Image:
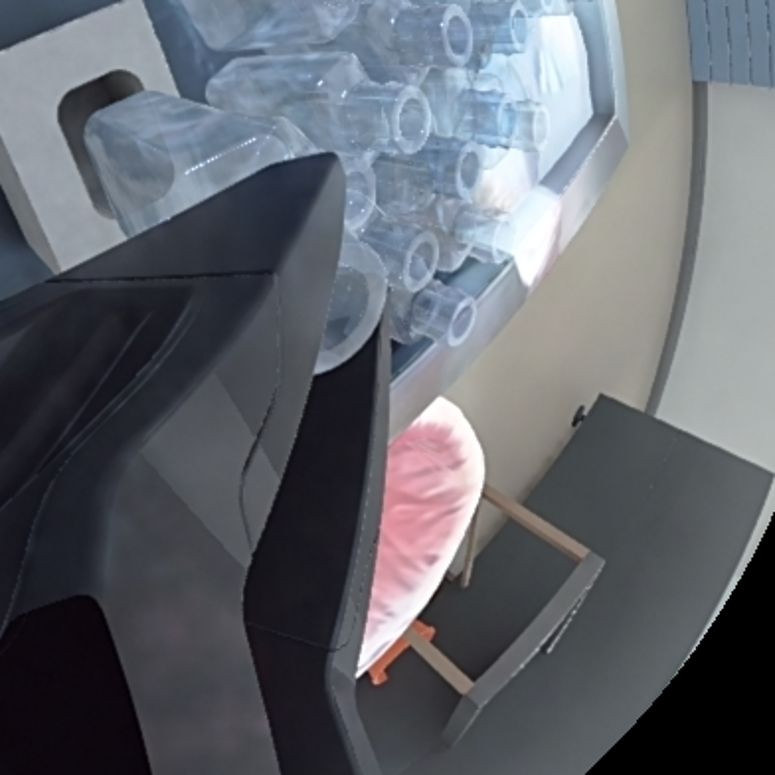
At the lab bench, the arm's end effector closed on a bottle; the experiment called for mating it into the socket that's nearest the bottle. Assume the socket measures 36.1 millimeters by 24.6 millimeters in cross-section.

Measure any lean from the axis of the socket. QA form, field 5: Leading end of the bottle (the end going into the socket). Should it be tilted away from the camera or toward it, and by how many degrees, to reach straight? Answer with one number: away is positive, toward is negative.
-6°

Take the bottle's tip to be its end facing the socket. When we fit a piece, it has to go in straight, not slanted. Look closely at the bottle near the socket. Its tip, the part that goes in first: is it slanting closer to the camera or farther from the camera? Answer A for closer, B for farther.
B

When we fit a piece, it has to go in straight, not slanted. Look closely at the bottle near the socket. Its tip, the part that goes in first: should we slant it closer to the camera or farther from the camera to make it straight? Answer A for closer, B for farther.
A

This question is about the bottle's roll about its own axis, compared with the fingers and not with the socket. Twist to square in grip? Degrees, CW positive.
-10°

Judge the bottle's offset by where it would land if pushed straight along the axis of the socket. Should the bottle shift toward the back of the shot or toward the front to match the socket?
Toward the front

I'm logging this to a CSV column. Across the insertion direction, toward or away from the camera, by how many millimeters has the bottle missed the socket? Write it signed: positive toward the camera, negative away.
-5.1

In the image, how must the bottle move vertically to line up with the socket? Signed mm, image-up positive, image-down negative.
+2.9 mm

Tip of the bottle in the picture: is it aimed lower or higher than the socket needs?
higher

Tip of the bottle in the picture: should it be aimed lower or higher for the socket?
lower

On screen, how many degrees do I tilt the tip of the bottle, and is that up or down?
7°, down
